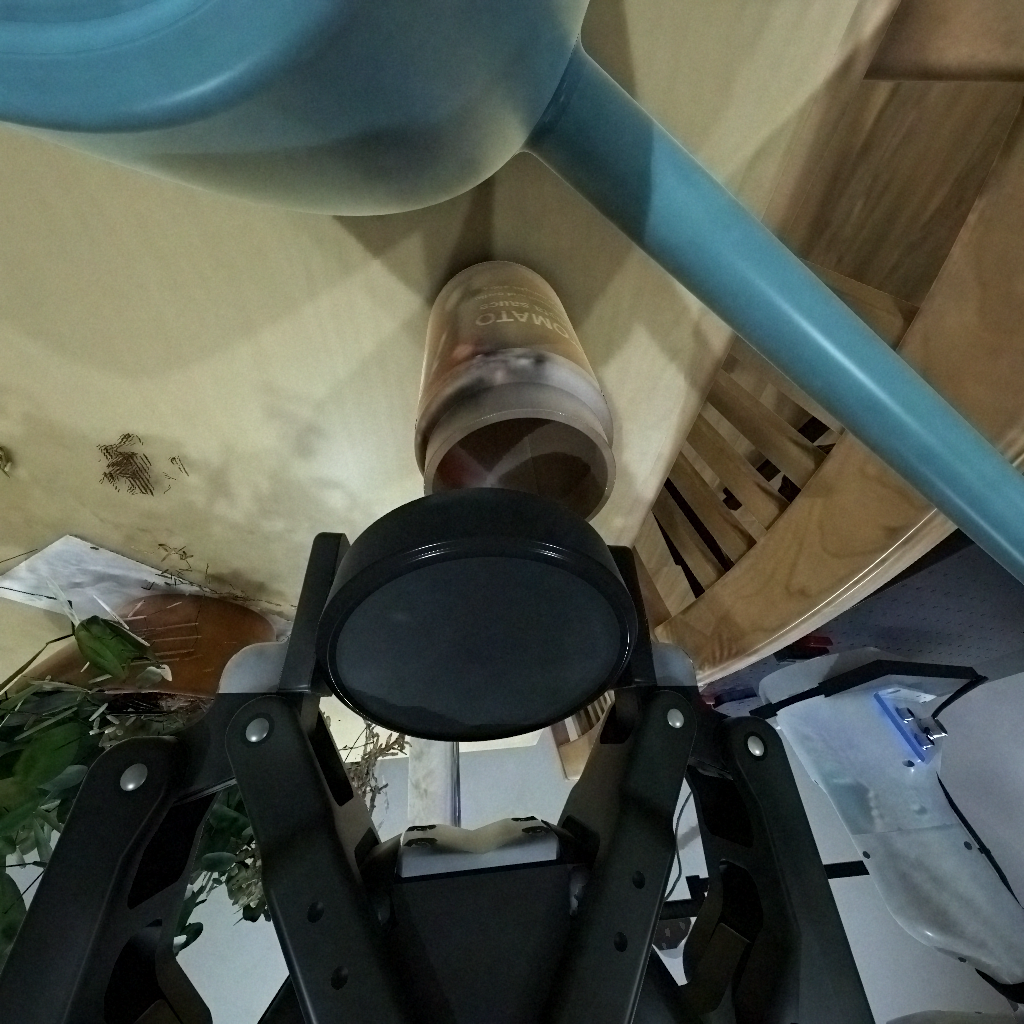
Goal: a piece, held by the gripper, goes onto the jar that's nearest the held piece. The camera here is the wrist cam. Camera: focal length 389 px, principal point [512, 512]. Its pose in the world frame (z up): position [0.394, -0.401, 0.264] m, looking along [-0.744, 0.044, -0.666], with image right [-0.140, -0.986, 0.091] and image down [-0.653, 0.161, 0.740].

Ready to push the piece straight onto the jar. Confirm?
No. Tilt the piece's rear end 14° farther from the camera, pivoting on its leading end. Shift the piece 15.4 mm right and 1.4 mm farther from the camera. Then guide it straight on.
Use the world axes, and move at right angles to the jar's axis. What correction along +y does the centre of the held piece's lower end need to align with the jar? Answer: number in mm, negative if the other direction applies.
-15.2
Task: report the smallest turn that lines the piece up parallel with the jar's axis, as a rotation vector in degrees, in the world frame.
[-3, -14, 0]
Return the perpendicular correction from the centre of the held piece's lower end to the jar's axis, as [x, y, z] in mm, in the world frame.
[-2.9, -15.2, 0.0]
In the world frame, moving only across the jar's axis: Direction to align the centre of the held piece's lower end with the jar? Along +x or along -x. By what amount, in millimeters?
-x, 2.9 mm
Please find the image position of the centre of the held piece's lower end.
[480, 606]
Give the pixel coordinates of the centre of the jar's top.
[521, 492]
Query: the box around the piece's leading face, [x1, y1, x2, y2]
[334, 487, 616, 687]
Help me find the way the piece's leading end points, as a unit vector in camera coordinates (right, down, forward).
[-0.10, -0.55, 0.83]
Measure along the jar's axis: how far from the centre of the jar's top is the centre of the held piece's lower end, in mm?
42.8 mm
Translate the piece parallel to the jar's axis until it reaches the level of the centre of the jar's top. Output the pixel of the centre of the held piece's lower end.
[476, 493]
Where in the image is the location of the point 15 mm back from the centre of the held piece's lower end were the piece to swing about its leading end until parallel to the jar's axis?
[483, 662]
